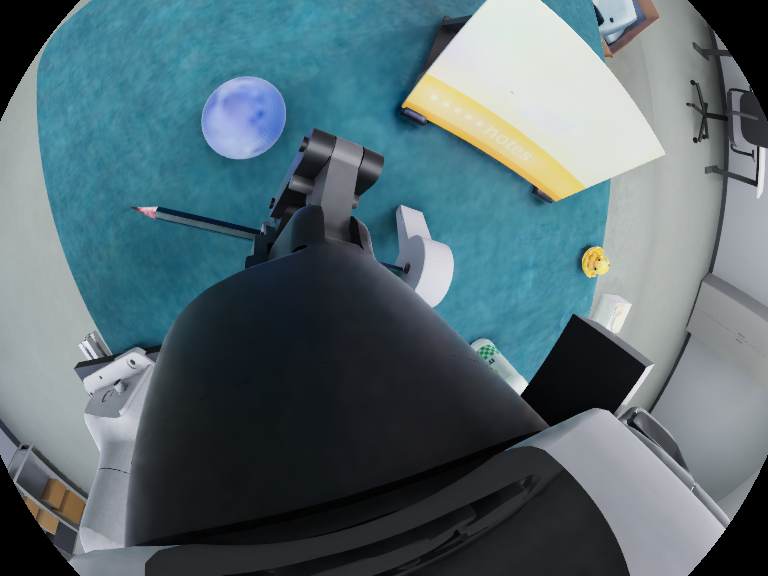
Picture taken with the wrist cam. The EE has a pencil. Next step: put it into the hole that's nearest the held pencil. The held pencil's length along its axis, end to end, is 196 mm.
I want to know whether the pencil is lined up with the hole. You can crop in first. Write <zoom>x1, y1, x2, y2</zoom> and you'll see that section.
<zoom>360, 220, 460, 320</zoom>
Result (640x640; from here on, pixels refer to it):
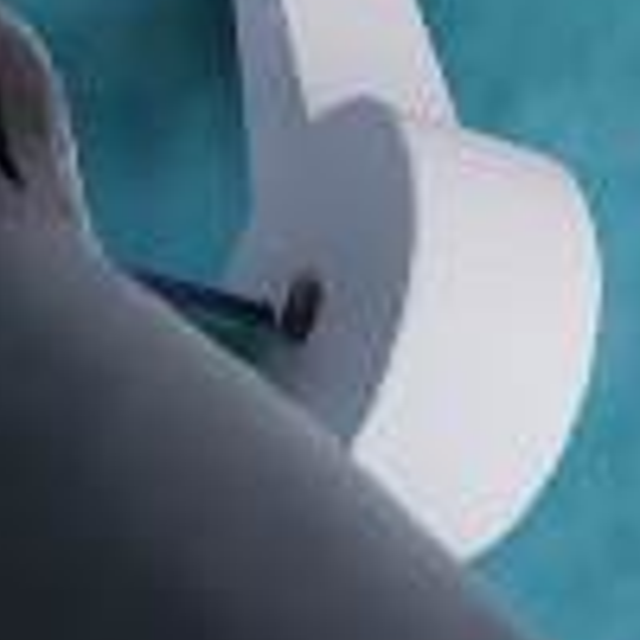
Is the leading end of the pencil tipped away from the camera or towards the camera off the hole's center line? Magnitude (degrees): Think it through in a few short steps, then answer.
Leading end at (261, 337)
10 mm back along its center line: (191, 319)
If it were straight, that would be at (185, 317)
The difference has a component of 5.0 px towards the camera
At about 3.06 px/mm, that's 5.0 / 3.06 = 1.6 mm
Its back end leans asin(1.6 / 10) = 9° that way, so its leading end points away from the camera
Answer: Away, 9°
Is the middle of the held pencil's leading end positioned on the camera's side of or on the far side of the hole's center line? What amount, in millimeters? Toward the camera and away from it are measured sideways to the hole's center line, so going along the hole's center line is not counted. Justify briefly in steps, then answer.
Leading end at (261, 337), hole at (302, 307)
Gap along the axis ≈ 3.0 mm
Pushed straight in, it lands at (283, 343)
Its miss has a component of 8.7 px away from the camera
Scale that way ≈ 3.43 px/mm
Offset = 8.7 / 3.43 = 2.5 mm
Answer: Far side, 2.5 mm
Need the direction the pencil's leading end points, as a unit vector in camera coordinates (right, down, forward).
[0.84, 0.19, 0.50]
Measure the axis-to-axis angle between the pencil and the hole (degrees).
9°
